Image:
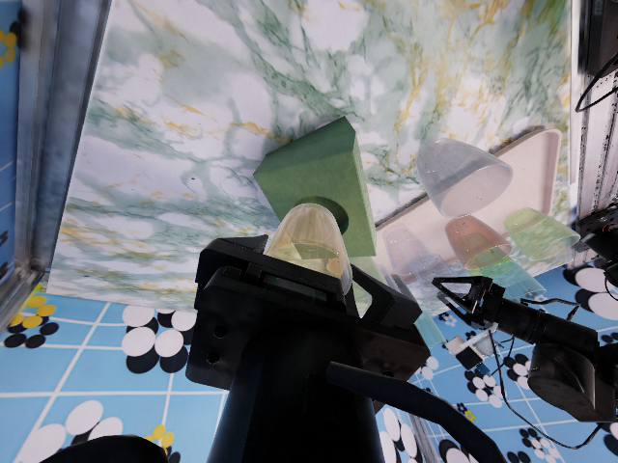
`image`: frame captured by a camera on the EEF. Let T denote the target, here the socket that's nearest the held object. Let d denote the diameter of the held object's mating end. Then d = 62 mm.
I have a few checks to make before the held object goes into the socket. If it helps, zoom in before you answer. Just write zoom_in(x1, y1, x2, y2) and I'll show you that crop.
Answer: zoom_in(270, 160, 400, 290)
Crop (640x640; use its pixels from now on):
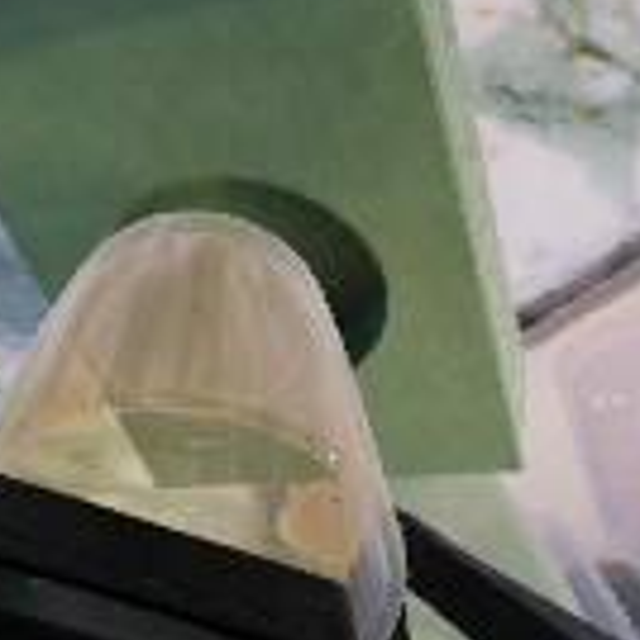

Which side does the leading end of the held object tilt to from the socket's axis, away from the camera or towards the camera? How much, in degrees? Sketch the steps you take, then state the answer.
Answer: If it were straight, the held object would be seen about 46° from end-on
It's seen about 33° from end-on
Its rear end leans 46 - 33 = 13° towards the camera, so its leading end points away from the camera
Answer: 13 degrees away

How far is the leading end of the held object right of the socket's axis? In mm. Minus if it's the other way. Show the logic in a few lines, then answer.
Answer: Leading end at x=197, y=320, socket at x=238, y=296
Gap along the axis ≈ 9.7 mm
Pushed straight in, it lands at x=205, y=290
Its miss has a component of 33.4 px left
Scale that way ≈ 4.47 px/mm
Offset = 33.4 / 4.47 = 7.5 mm
Answer: -7.5

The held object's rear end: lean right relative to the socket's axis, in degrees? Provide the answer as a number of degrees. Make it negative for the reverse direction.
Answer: 6

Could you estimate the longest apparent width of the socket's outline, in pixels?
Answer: 297

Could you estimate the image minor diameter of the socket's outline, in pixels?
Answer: 211

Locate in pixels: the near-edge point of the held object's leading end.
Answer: x=222, y=211

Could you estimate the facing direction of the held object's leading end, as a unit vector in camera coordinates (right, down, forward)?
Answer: [0.06, -0.56, 0.82]

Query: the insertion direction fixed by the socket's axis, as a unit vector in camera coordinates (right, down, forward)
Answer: [0.21, -0.71, 0.67]

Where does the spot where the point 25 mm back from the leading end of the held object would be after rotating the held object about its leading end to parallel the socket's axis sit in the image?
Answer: x=171, y=405
